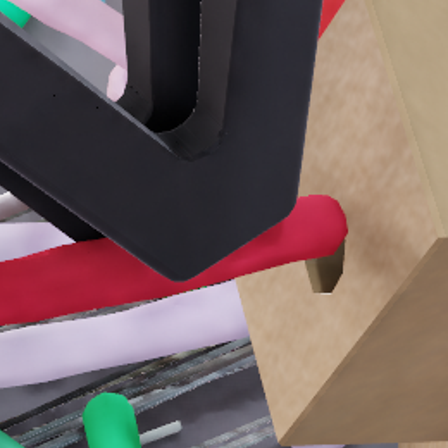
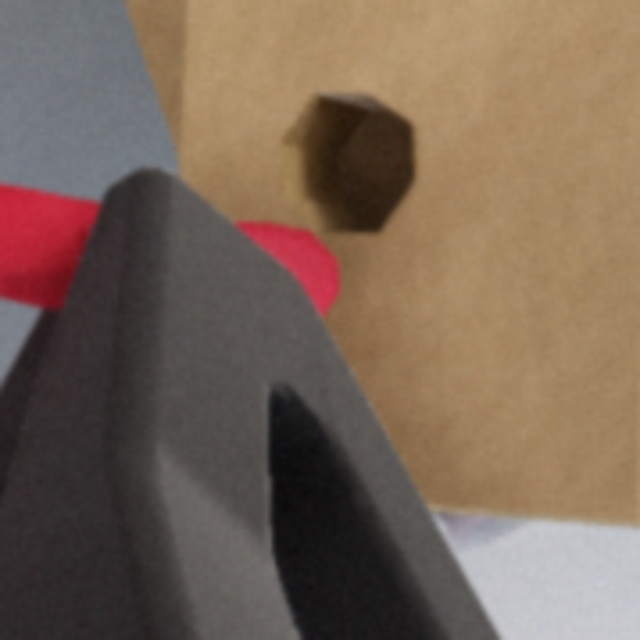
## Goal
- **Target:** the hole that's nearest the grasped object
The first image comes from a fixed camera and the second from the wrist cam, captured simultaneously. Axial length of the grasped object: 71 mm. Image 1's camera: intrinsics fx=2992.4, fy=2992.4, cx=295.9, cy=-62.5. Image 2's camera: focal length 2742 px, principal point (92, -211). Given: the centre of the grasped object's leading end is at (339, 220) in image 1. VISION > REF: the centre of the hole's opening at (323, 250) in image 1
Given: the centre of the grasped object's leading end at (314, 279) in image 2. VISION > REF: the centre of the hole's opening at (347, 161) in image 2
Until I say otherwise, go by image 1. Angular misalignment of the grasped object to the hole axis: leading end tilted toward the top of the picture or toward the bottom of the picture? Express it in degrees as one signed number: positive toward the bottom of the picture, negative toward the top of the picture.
-10

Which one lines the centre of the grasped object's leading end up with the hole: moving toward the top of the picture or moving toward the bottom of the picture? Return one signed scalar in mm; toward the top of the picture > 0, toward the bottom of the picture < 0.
-3.0

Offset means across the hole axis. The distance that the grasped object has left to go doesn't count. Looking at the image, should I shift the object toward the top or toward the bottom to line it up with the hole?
Shift it toward the bottom of the image.

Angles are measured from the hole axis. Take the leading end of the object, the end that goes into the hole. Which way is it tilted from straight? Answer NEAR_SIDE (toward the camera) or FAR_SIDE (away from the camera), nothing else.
FAR_SIDE

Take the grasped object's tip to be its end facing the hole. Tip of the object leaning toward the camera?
No

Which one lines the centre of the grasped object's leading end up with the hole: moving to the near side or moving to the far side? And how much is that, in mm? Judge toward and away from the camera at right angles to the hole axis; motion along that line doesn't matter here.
7.0 mm to the far side

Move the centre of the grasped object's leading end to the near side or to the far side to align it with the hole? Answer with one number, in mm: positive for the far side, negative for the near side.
7.0
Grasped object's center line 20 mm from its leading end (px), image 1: (165, 255)
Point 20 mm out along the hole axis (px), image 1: (145, 249)
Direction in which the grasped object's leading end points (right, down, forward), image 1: [0.85, -0.12, 0.52]
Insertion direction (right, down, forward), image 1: [0.89, 0.05, 0.45]
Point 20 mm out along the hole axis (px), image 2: (228, 133)
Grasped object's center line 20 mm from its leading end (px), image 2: (133, 248)
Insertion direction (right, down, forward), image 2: [0.42, 0.20, 0.89]
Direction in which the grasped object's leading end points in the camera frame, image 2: [0.57, 0.23, 0.79]
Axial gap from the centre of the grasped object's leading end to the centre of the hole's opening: 1.9 mm
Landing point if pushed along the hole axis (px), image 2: (324, 281)
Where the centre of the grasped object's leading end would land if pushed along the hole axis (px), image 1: (356, 220)
